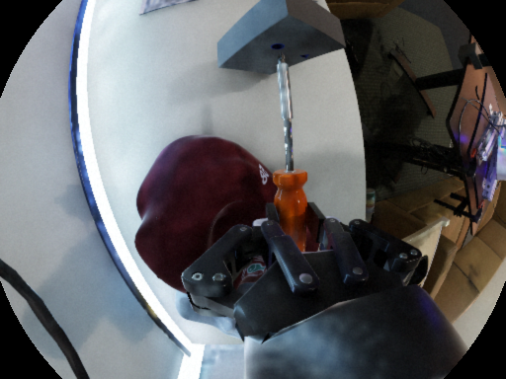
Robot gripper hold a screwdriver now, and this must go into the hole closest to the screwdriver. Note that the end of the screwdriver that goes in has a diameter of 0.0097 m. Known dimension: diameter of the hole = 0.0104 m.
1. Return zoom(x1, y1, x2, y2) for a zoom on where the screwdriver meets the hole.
zoom(240, 0, 340, 100)
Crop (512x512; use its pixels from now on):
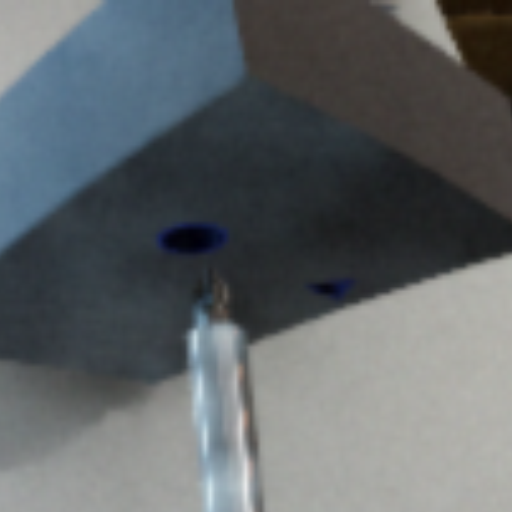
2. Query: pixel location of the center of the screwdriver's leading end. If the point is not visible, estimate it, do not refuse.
[208, 269]
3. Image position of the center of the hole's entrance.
[192, 239]
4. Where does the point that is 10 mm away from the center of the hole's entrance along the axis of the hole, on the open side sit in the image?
[198, 288]
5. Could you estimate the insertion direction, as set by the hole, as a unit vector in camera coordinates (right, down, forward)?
[-0.07, -0.96, -0.27]
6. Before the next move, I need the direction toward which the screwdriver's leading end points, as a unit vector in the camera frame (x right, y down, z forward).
[-0.08, -0.96, -0.28]
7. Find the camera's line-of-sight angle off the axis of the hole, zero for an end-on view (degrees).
62
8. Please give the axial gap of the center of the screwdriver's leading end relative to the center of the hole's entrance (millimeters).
7.3
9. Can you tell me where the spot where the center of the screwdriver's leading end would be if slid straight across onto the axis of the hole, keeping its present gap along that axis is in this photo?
[197, 274]
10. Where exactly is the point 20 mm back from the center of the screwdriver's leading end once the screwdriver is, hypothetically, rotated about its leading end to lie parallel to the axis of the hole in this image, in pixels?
[219, 374]
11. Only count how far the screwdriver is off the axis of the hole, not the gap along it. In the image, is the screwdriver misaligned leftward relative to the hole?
No
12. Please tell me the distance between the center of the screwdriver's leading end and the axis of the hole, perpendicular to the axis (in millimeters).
2.7
